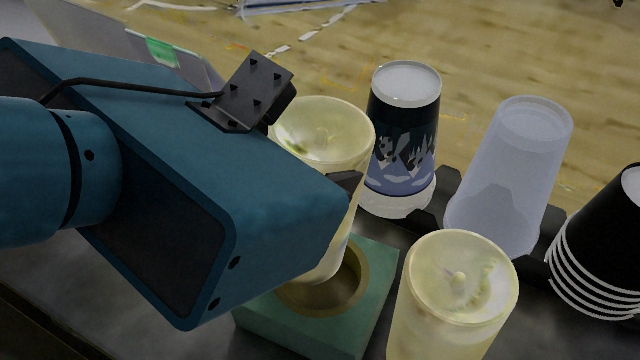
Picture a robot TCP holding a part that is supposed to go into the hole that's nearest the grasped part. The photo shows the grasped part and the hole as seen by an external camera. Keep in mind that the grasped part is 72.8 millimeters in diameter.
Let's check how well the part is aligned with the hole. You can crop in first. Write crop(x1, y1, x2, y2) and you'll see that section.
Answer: crop(190, 60, 480, 350)
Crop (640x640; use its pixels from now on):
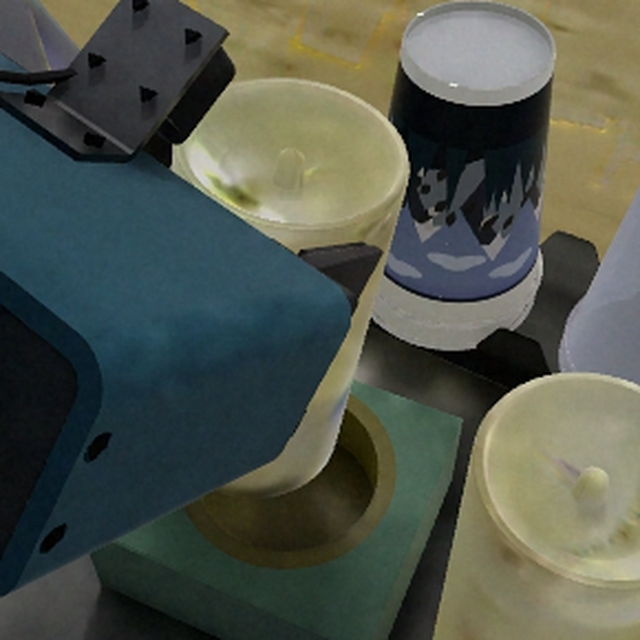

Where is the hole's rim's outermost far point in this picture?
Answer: [279, 390]

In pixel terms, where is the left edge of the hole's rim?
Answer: [194, 473]

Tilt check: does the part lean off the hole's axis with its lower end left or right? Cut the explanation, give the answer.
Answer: left

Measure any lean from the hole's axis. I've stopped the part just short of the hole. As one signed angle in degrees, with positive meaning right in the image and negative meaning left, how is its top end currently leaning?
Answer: 9°

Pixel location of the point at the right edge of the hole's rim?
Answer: [377, 458]

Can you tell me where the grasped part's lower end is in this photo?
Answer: [248, 422]

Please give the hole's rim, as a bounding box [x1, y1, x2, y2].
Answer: [195, 390, 378, 551]

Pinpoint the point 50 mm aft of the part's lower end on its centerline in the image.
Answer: [260, 345]

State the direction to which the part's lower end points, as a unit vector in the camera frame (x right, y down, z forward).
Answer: [-0.12, 0.69, 0.72]

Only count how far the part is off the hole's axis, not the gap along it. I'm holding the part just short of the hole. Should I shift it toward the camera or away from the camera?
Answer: I should shift it toward the camera.

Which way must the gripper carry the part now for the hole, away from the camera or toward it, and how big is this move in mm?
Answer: Toward the camera, 16.8 mm.

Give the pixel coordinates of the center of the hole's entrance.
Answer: [286, 465]

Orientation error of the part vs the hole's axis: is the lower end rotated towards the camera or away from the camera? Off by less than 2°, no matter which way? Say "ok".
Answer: ok

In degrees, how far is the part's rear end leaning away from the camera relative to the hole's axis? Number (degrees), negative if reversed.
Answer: 1

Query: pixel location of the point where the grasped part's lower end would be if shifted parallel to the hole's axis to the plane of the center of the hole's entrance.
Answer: [249, 433]

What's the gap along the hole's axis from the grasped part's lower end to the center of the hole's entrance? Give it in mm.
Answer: 8.2 mm

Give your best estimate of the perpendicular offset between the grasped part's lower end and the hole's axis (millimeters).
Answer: 22.0 mm
